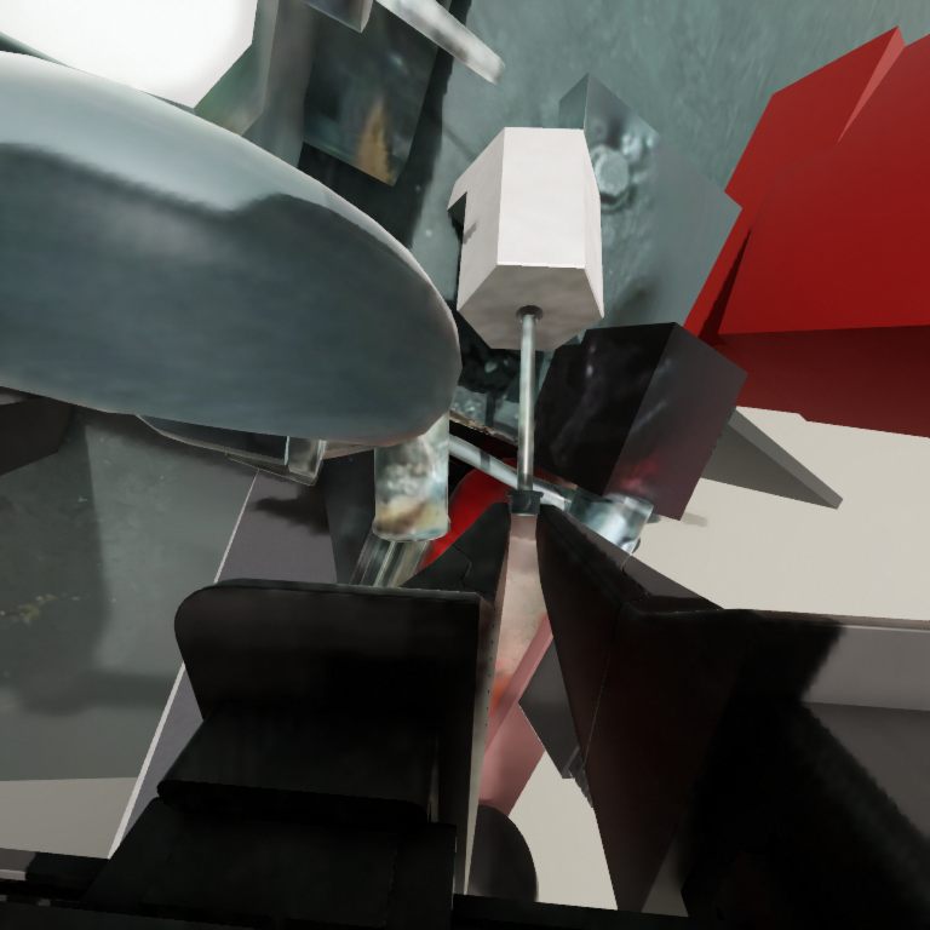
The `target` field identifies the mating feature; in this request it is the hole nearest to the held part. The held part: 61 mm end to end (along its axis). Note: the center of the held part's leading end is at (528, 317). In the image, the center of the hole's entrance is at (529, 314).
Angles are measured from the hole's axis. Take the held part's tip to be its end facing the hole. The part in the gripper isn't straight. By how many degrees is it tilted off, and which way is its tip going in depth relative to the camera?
4.2°, tip toward the camera
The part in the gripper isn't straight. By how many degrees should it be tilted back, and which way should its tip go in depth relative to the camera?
4.2°, tip away from the camera
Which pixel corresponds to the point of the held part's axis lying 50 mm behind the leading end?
(525, 477)
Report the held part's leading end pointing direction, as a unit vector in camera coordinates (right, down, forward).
[0.05, -0.98, 0.19]
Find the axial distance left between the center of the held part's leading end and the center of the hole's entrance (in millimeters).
1.2 mm
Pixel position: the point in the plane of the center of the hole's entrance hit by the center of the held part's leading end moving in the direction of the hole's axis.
(528, 314)
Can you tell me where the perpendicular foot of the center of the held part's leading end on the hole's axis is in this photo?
(529, 317)
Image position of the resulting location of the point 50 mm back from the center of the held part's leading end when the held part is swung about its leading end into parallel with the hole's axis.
(524, 474)
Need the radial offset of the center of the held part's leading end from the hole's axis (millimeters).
0.3 mm
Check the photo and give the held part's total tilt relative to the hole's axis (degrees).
4.2 degrees
